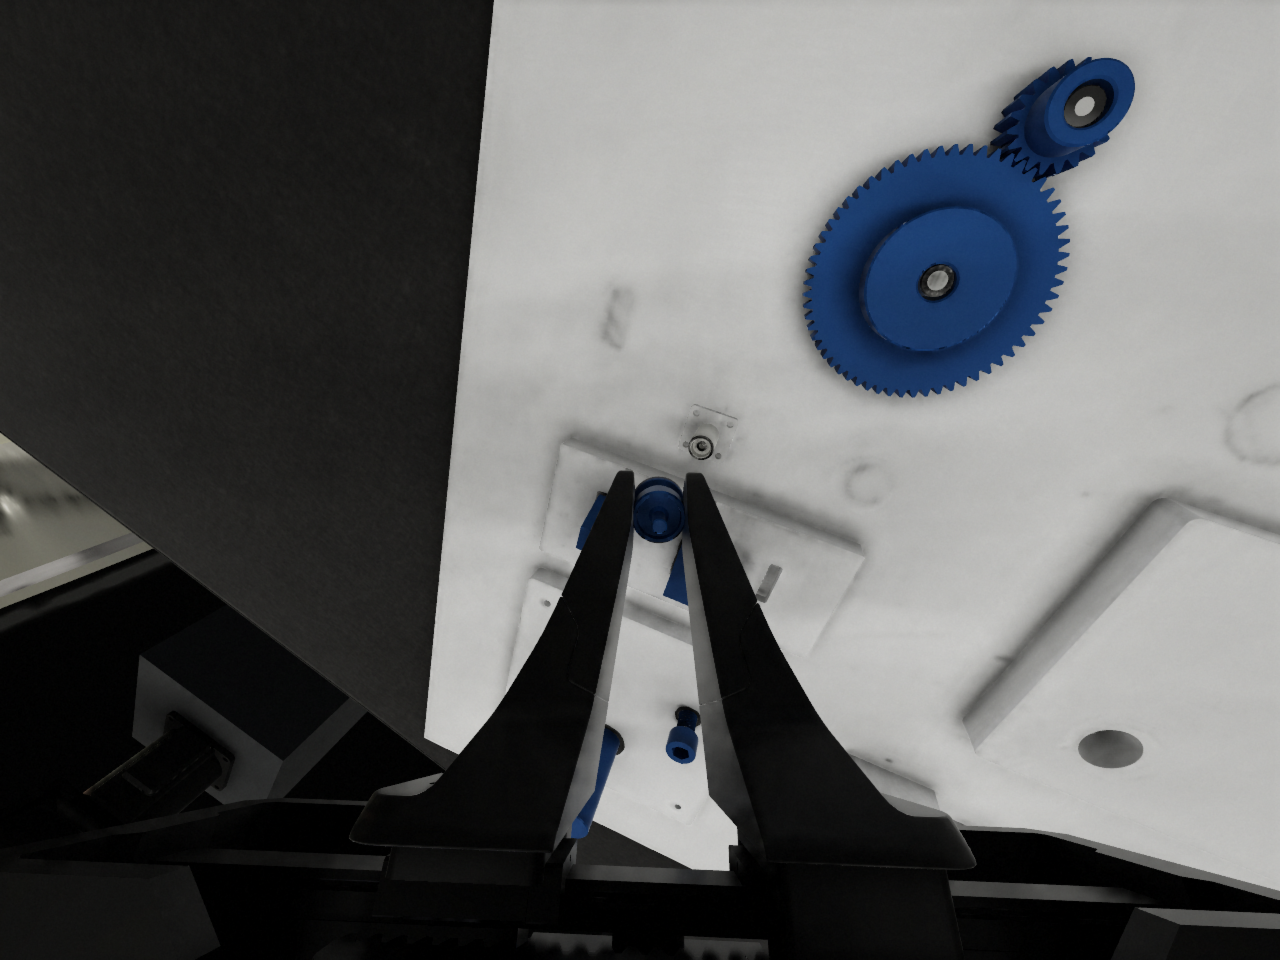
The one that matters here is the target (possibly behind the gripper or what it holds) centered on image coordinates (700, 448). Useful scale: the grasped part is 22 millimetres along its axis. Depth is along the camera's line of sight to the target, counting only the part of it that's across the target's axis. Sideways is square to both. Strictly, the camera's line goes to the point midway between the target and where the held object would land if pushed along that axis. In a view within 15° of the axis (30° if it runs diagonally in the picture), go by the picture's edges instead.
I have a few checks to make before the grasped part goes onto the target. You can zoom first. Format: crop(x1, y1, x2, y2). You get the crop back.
crop(570, 360, 770, 560)
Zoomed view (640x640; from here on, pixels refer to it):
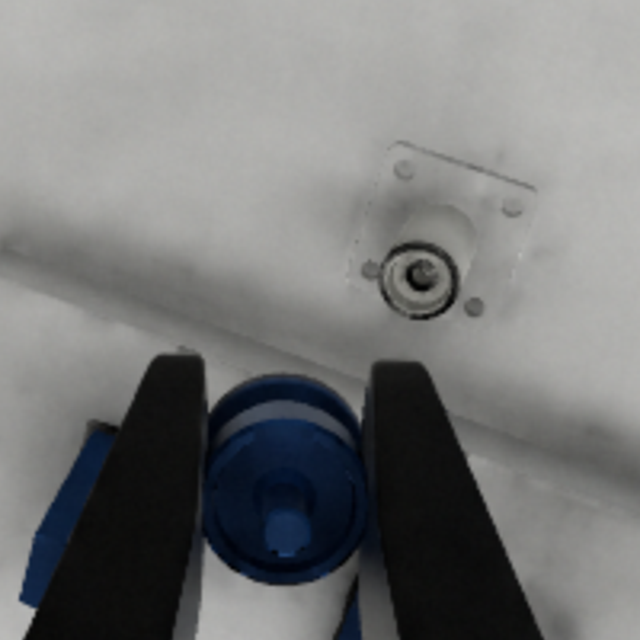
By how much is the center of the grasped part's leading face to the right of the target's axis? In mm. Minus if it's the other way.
-3.5
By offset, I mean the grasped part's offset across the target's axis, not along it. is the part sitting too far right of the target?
no
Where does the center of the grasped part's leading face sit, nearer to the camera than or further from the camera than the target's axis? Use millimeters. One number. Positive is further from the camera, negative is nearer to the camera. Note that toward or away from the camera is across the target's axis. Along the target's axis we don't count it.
7.5
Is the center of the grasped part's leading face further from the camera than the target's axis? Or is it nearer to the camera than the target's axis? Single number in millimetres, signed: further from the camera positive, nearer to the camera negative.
7.5
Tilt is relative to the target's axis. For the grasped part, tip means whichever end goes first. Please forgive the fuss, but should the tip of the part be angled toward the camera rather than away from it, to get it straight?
Yes
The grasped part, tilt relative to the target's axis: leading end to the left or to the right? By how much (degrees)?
8° left
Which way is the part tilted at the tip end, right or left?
Left
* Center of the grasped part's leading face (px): (281, 454)
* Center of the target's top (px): (418, 282)
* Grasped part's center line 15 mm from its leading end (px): (284, 505)
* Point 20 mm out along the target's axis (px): (383, 350)
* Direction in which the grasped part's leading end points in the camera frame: [0.03, -0.21, 0.98]
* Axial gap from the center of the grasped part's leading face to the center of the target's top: 32.6 mm
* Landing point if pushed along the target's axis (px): (355, 326)
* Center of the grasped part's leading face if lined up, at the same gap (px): (357, 404)
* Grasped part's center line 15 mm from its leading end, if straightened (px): (235, 535)
